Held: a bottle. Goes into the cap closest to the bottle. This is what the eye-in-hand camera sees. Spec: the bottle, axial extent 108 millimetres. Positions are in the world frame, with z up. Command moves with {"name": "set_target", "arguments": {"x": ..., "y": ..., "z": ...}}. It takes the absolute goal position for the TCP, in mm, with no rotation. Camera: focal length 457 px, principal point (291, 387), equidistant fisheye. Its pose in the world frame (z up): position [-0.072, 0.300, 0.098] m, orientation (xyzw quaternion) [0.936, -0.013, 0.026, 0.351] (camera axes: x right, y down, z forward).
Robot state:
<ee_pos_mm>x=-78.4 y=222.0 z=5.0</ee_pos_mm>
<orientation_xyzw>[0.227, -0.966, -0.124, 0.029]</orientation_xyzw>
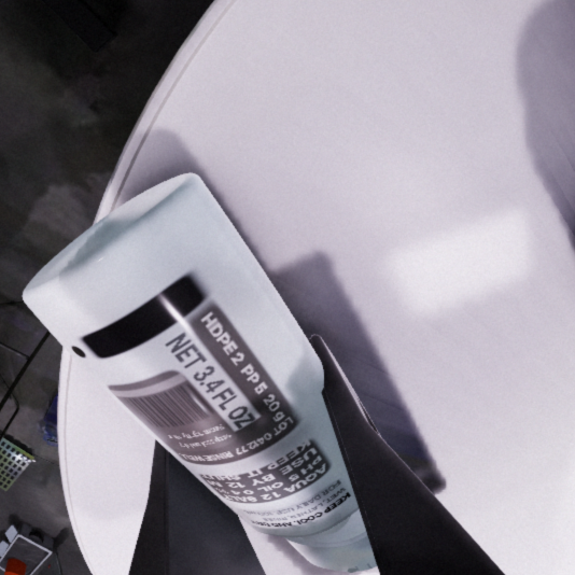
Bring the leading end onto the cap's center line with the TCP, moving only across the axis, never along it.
{"name": "set_target", "arguments": {"x": -74.0, "y": 224.1, "z": 4.4}}
